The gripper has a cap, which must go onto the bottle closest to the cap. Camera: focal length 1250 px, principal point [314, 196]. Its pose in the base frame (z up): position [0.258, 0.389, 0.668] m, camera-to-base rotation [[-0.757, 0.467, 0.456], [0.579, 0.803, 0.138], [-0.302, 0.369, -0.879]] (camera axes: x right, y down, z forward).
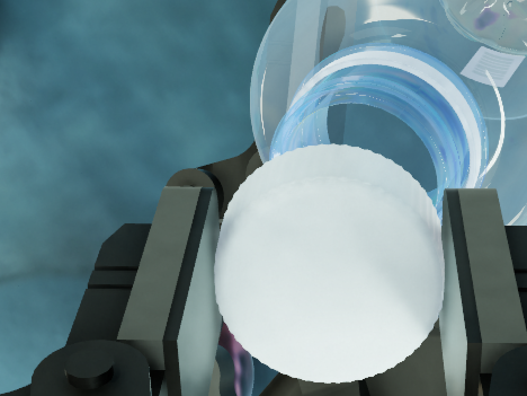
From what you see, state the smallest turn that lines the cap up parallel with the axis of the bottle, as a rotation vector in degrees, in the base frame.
[10, 11, 0]

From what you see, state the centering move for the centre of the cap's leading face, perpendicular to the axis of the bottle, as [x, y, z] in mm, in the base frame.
[-3.7, -4.2, 0.0]

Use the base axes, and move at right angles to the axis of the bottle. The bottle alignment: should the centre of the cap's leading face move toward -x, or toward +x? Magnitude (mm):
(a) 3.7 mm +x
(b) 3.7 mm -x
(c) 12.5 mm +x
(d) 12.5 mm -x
b

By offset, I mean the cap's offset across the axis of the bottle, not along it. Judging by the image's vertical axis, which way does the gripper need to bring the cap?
Up

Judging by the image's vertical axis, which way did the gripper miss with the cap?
Down

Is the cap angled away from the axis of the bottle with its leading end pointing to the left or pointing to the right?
Left

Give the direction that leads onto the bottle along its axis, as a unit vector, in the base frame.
[0.00, 0.00, -1.00]

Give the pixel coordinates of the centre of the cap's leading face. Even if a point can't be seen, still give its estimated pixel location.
[331, 247]

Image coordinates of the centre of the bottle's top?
[357, 181]

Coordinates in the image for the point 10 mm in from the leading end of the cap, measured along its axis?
[329, 280]

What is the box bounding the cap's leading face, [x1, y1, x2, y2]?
[219, 143, 443, 344]

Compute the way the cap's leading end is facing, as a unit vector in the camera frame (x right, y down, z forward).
[0.04, -0.41, 0.91]

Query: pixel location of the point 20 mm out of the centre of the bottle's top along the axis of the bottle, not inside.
[316, 235]

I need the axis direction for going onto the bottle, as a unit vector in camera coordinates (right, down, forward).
[0.30, -0.37, 0.88]

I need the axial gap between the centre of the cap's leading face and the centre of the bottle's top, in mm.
11.5

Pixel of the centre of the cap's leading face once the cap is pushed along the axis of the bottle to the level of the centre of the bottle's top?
[353, 215]
